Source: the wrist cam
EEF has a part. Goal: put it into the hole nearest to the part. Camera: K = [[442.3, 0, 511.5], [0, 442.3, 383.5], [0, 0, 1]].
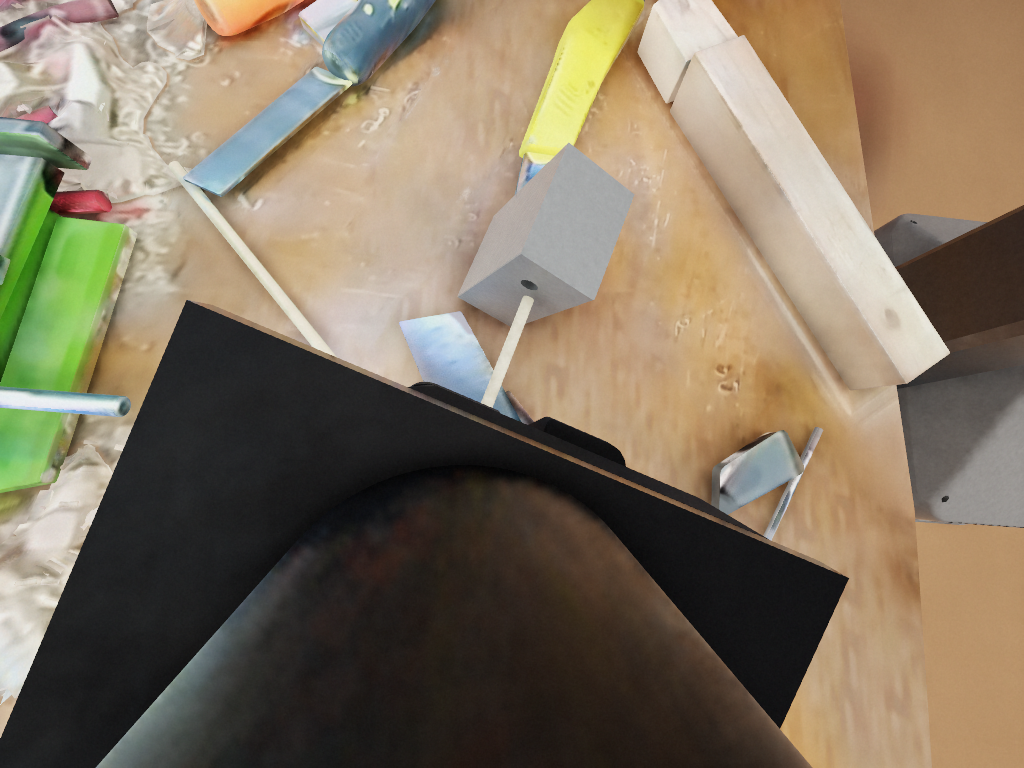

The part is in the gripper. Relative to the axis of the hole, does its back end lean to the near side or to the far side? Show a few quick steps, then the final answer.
If it were straight, the part would be seen about 67° from end-on
It's seen about 64° from end-on
Its back end leans 67 - 64 = 3° to the near side, so its leading end points to the far side
=> Near side
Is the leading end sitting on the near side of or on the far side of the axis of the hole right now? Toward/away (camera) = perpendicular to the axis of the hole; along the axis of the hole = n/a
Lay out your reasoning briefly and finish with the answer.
Leading end at (528, 299), hole at (529, 285)
Gap along the axis ≈ 2.5 mm
Pushed straight in, it lands at (530, 293)
Its miss has a component of 7.2 px to the far side
Scale that way ≈ 1.03 px/mm
Offset = 7.2 / 1.03 = 7.0 mm
=> Far side
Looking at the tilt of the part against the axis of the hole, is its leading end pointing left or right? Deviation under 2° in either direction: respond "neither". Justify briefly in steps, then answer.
Leading end at (528, 299)
30 mm back along its center line: (502, 364)
If it were straight, that would be at (500, 365)
The difference has a component of 1.5 px right
At about 2.55 px/mm, that's 1.5 / 2.55 = 0.6 mm
Its back end leans asin(0.6 / 30) = 1° that way, so its leading end points left
=> neither
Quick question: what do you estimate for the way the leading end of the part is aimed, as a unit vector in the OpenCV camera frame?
[0.34, -0.90, 0.26]
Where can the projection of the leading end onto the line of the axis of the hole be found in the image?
(526, 290)
